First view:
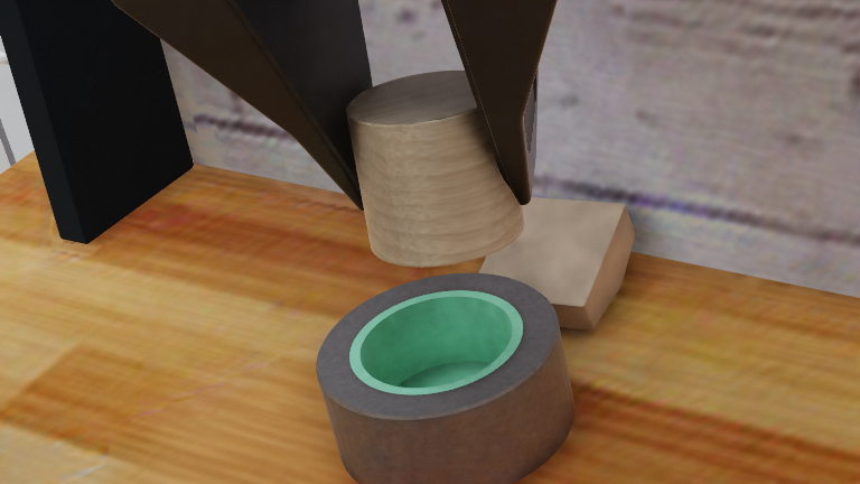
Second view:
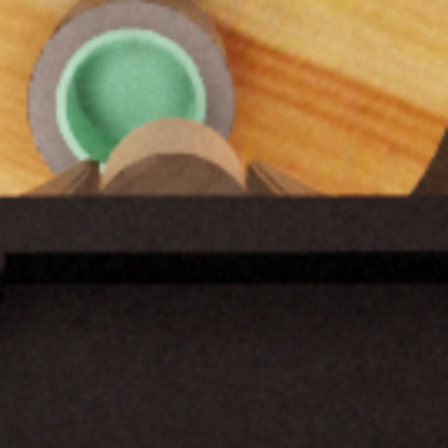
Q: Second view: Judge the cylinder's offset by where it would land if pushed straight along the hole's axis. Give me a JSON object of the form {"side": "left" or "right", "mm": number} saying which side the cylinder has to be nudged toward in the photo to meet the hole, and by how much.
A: {"side": "left", "mm": 11.4}

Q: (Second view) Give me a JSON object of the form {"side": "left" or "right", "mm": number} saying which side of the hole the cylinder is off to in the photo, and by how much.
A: {"side": "right", "mm": 11.4}

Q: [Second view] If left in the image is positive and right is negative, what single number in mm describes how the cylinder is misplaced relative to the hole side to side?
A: -11.4 mm

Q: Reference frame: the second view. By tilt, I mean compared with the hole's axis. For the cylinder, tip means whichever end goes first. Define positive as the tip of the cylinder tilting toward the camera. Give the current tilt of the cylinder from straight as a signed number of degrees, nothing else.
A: -9

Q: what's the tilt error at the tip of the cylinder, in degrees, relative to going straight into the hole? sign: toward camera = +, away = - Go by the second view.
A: -9°

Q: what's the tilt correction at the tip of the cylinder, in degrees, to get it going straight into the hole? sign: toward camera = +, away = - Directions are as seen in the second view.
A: +9°

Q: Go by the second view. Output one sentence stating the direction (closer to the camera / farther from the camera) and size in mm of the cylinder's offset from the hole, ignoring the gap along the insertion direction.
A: The cylinder is 6.8 mm farther from the camera.
